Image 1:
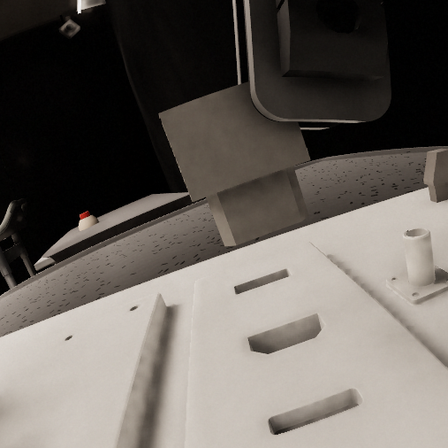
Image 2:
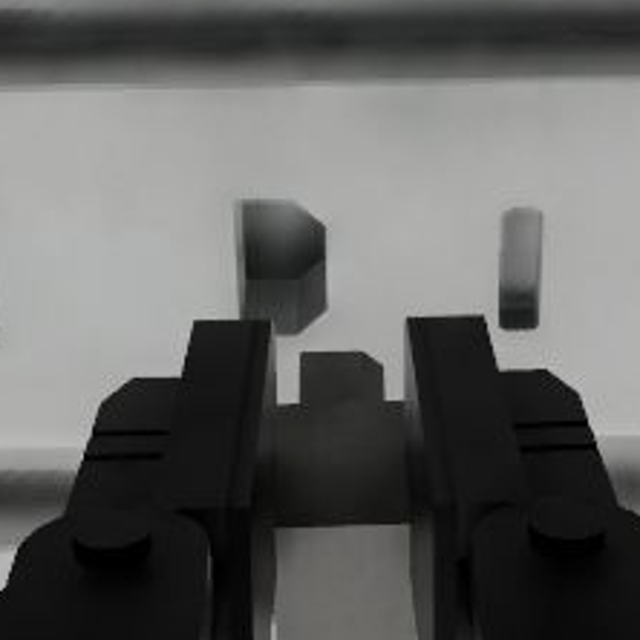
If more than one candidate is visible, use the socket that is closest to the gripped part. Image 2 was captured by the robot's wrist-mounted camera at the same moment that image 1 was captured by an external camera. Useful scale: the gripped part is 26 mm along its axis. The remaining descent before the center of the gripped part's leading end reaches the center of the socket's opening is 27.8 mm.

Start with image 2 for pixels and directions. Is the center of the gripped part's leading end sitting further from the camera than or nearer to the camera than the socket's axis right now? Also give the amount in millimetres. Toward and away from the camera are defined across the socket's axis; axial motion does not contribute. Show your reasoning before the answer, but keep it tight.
Image 2: leading end at [344, 416], socket at [281, 269]
Image 1: leading end at [265, 228], socket at [286, 334]
Let g be the gap along the axis, d the offset away from image 2's camera, and s the offset to the right in image 2
s ≈ 7.1 mm
In image 2 it looks 14.1 mm out along the axis: 0.58 g + 0.82 d - 0.02 s = 14.1
In image 1 it looks 19.9 mm out along the axis: 0.85 g - 0.01 d - 0.53 s = 19.9
Solving: g = 27.8 mm, d = -2.3 mm
So: Nearer, 2.3 mm

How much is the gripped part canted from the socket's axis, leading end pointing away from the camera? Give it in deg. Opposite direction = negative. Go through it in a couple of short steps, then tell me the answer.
Leading end at [344, 416]
20 mm back along its center line: [345, 566]
If it were straight, that would be at [343, 562]
The difference has a component of 3.8 px further from the camera
At about 8.37 px/mm, that's 3.8 / 8.37 = 0.5 mm
Its rear end leans asin(0.5 / 20) = 1° that way, so its leading end points nearer to the camera
So: -1
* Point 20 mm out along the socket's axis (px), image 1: [263, 258]
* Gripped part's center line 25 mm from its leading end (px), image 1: [219, 101]
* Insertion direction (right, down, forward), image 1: [0.31, 0.88, 0.36]
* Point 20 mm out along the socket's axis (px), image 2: [275, 381]
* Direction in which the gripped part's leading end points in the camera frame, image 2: [-0.03, -0.49, 0.87]
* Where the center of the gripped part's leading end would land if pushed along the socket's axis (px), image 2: [344, 255]
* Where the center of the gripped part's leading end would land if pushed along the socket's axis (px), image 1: [301, 347]
